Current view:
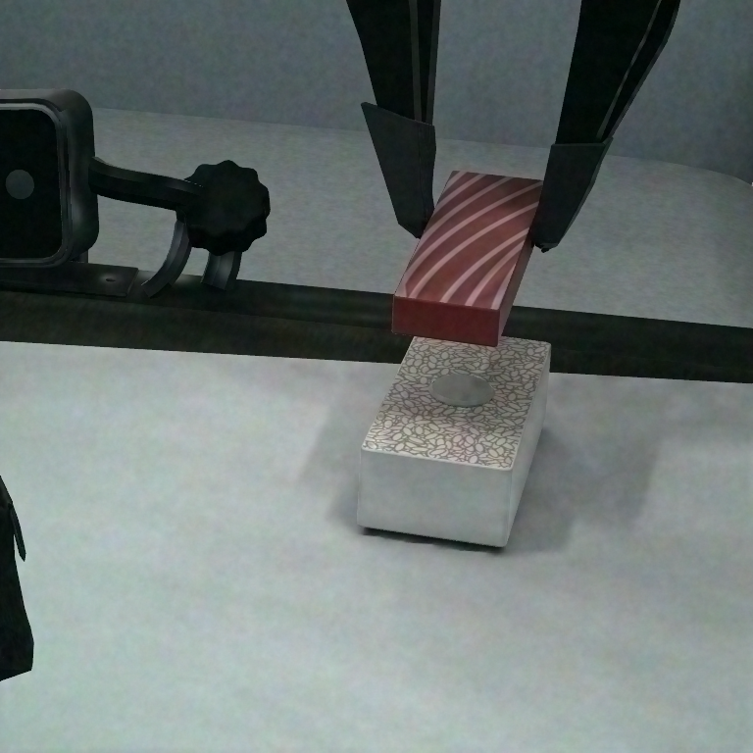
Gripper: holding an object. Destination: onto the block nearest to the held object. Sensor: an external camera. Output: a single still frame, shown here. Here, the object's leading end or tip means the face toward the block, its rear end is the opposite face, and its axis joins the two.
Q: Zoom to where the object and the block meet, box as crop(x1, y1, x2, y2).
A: crop(290, 190, 600, 500)
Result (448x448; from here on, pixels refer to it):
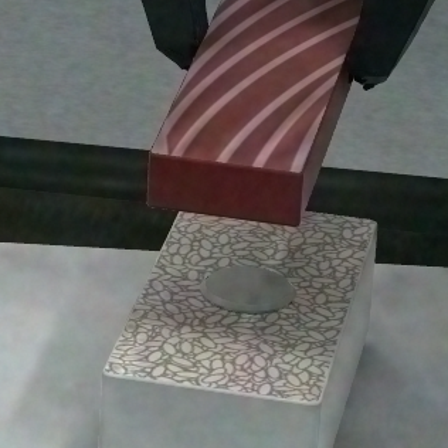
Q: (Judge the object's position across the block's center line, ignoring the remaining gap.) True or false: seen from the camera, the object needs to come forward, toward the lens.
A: True
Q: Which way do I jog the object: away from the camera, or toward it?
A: toward
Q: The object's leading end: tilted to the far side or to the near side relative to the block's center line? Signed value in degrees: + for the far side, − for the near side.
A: 2
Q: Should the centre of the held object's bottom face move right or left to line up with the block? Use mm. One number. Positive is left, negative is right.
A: 0
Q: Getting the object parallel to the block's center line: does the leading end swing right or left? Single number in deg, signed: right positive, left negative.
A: -1
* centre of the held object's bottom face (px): (262, 119)
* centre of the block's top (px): (248, 285)
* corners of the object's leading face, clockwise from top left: (229, 20), (370, 36), (299, 229), (144, 210)
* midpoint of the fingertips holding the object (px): (272, 83)
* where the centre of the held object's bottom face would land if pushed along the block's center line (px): (252, 260)
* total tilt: 2°
